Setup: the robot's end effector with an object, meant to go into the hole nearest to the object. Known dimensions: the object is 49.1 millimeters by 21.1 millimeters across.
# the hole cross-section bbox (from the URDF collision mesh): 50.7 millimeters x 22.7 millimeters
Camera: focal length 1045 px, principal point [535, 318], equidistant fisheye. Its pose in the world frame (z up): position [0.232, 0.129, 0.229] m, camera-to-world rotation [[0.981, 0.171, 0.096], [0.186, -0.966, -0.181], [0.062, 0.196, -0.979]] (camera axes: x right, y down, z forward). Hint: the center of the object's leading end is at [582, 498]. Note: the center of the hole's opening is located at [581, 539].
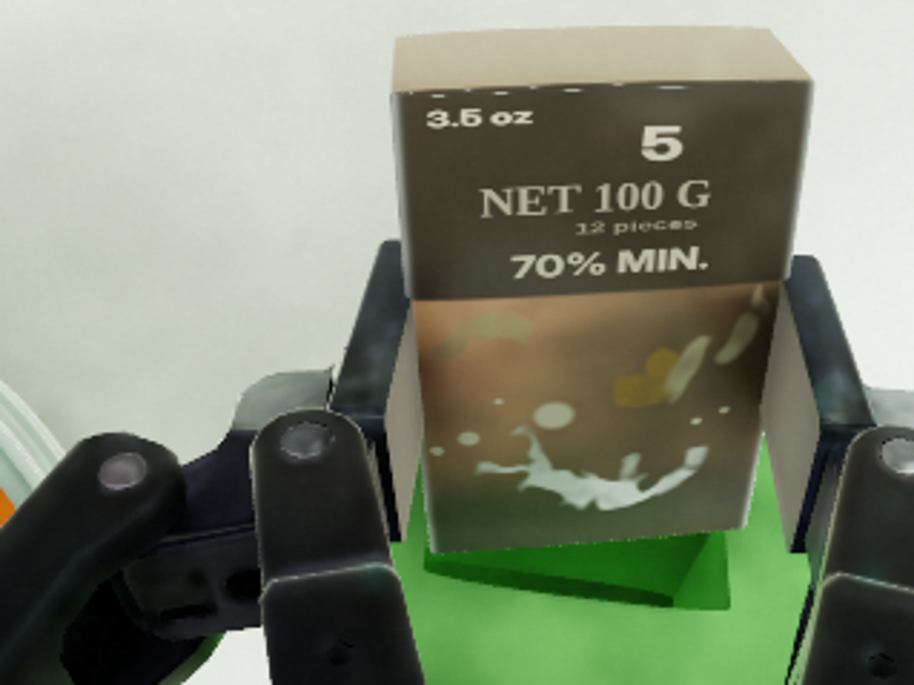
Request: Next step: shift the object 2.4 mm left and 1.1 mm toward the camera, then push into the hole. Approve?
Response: No. That move goes the wrong way. Swing the object's tail end 13.3 degrees right and 5.4 degrees toward the camera, pivoting on its leading end. Turn it 7.5 degrees clockwise, as seen from its tail end. Shift the object 2.4 mm right and 1.1 mm toward the camera. Then guide it straight in.
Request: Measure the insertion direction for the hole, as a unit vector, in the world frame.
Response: [0.00, -0.83, -0.55]
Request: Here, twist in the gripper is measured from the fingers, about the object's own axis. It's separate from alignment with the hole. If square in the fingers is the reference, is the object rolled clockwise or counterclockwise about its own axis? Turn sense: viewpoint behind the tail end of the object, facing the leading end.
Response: counterclockwise
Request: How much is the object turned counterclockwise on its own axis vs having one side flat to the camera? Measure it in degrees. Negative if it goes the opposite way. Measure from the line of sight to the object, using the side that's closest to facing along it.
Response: 9.4
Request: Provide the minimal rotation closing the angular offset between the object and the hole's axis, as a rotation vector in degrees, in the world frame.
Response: [9, 6, -9]
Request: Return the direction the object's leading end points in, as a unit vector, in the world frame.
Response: [0.19, -0.89, -0.41]
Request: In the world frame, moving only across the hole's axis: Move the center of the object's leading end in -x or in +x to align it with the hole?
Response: +x
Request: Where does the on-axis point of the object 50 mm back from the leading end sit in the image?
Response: [593, 224]
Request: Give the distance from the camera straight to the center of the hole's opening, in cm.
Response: 17.3 cm
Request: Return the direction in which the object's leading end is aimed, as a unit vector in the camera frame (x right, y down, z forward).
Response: [0.00, 0.82, 0.58]
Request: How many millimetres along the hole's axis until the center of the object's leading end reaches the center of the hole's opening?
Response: 8.9 mm
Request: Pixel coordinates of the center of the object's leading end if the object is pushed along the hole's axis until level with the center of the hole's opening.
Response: [570, 529]
